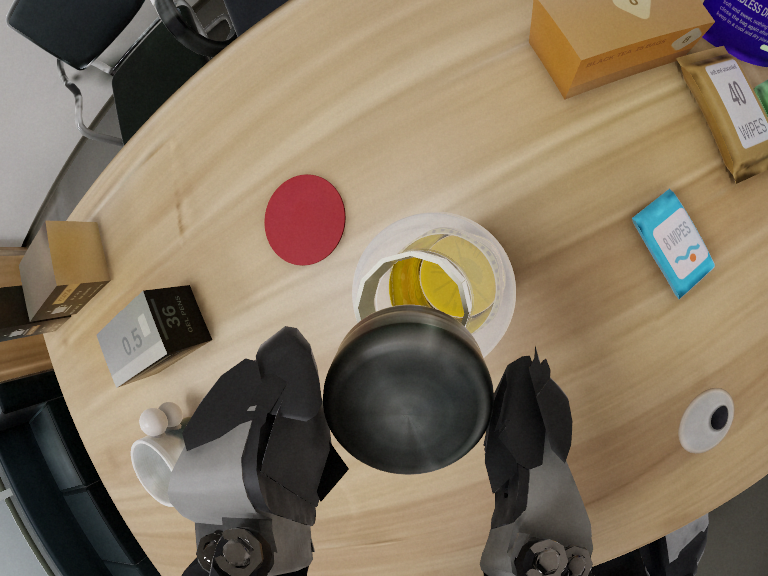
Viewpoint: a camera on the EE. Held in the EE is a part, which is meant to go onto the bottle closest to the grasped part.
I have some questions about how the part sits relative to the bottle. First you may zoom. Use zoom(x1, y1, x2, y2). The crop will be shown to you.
zoom(250, 150, 630, 530)
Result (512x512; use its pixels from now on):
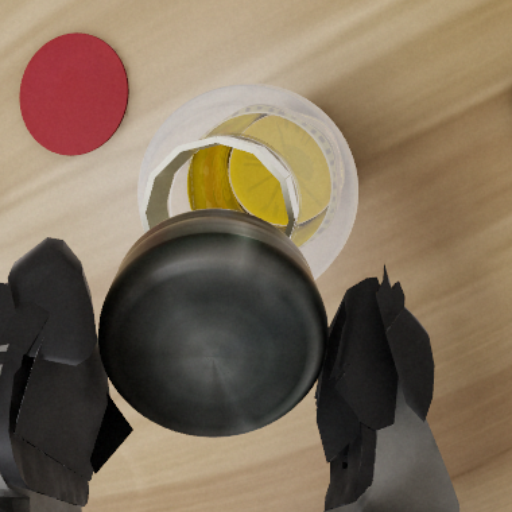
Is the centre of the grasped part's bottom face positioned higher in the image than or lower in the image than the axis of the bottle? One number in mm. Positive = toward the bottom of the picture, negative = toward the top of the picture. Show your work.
Leading end at [214, 305], bottle at [214, 216]
Gap along the axis ≈ 13.4 mm
Pushed straight on, it lands at [226, 287]
Its miss has a component of 70.8 px toward the bottom of the picture
Scale that way ≈ 4.32 px/mm
Offset = 70.8 / 4.32 = 16.4 mm
=> +16.4
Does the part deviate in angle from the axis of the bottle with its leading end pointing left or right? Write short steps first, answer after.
Leading end at [214, 305]
10 mm back along its center line: [213, 329]
If it were straight, that would be at [202, 322]
The difference has a component of 10.8 px right
At about 5.29 px/mm, that's 10.8 / 5.29 = 2.0 mm
Its rear end leans asin(2.0 / 10) = 12° that way, so its leading end points left
=> Left
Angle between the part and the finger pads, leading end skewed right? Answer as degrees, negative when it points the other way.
+1
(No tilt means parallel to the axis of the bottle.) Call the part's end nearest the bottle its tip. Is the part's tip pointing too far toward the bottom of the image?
No
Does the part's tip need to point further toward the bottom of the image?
Yes
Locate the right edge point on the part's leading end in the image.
[315, 302]
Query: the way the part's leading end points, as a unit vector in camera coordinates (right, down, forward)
[0.07, -0.22, 0.97]
